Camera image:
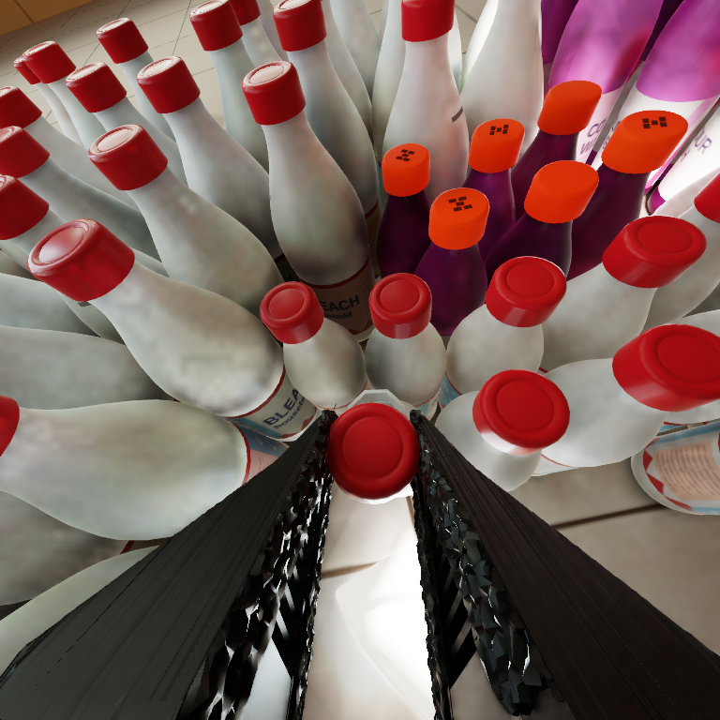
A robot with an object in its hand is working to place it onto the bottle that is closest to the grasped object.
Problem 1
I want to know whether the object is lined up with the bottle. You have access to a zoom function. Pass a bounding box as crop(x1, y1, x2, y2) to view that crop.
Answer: crop(170, 290, 470, 590)
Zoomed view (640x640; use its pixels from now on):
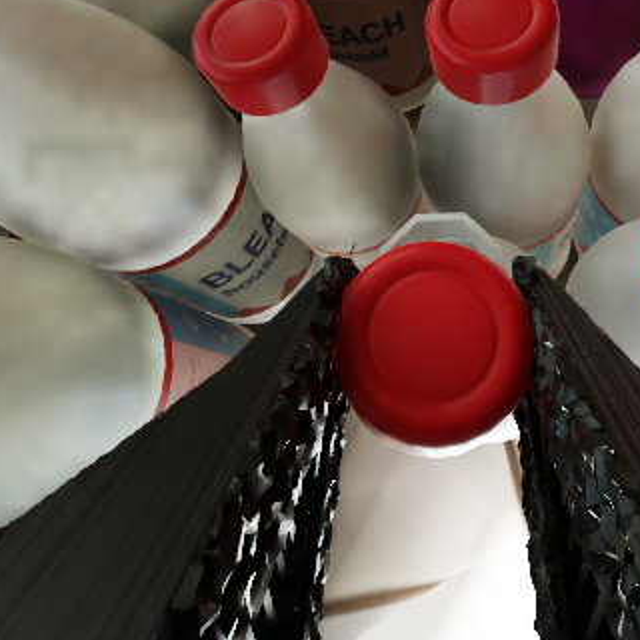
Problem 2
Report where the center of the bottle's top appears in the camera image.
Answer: [439, 272]
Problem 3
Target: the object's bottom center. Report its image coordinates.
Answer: [432, 354]
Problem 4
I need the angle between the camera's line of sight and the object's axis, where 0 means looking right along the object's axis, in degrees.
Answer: 11°
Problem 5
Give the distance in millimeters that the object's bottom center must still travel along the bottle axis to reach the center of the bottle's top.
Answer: 5.5 mm
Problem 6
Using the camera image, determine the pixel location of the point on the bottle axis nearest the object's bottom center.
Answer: [435, 264]
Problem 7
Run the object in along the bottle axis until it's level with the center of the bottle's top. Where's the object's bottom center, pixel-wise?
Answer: [436, 358]
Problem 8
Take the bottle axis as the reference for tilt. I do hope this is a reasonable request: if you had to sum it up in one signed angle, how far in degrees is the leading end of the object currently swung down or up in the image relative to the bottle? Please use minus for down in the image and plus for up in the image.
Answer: -4°
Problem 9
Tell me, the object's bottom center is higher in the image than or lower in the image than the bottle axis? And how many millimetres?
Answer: Lower, 14.5 mm
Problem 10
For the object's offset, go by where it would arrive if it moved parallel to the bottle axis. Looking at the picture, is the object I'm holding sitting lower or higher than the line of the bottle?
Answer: lower
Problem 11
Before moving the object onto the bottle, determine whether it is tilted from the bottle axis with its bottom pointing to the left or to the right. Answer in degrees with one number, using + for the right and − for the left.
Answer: -8
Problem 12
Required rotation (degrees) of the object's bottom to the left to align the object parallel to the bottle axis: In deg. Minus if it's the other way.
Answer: -8
